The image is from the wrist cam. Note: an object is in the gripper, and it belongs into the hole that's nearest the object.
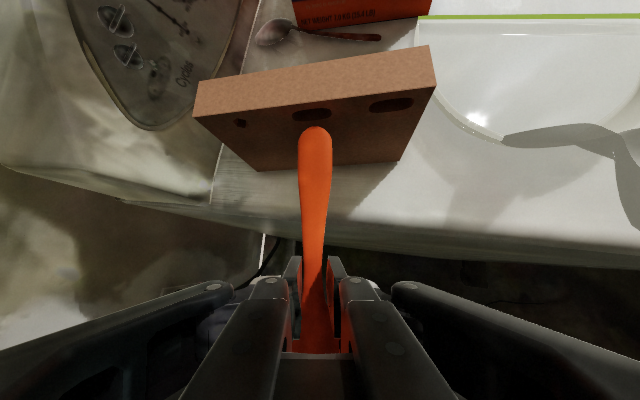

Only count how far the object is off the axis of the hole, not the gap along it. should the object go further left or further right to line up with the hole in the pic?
further left
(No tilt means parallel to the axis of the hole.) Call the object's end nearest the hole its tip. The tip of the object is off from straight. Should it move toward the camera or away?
away
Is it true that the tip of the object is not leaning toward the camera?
No
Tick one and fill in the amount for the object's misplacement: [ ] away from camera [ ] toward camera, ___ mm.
Away from camera, 4 mm
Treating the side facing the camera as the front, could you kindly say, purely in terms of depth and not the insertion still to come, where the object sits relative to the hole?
Behind it
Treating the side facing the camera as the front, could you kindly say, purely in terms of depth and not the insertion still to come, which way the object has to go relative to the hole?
Toward the front
